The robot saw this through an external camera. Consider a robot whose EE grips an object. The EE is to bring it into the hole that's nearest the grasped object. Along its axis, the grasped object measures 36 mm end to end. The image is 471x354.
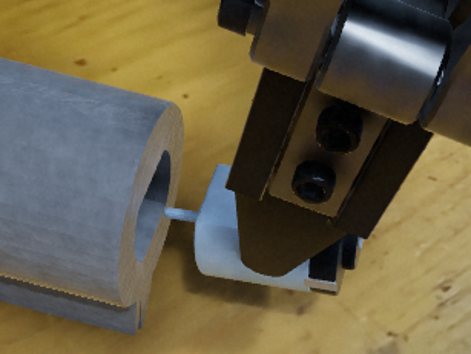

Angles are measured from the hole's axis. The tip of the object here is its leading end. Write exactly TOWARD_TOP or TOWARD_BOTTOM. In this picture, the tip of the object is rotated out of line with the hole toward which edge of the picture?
TOWARD_BOTTOM

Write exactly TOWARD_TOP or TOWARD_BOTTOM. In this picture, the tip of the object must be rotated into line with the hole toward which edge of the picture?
TOWARD_TOP

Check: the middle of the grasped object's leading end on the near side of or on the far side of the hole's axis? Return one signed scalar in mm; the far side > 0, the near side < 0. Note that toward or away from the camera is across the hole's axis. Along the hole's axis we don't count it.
0.1

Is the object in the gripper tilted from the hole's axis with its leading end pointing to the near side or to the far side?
Far side

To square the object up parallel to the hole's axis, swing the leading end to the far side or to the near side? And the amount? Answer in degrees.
Near side, 6.8°

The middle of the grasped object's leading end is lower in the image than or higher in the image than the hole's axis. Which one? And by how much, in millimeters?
Lower, 0.4 mm
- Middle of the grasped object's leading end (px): (165, 212)
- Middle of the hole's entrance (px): (153, 206)
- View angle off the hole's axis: 77.5°
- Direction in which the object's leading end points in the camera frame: [-0.98, -0.17, 0.13]
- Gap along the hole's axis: 2.4 mm
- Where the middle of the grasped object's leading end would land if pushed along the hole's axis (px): (152, 208)
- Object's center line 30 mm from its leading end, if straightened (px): (325, 253)
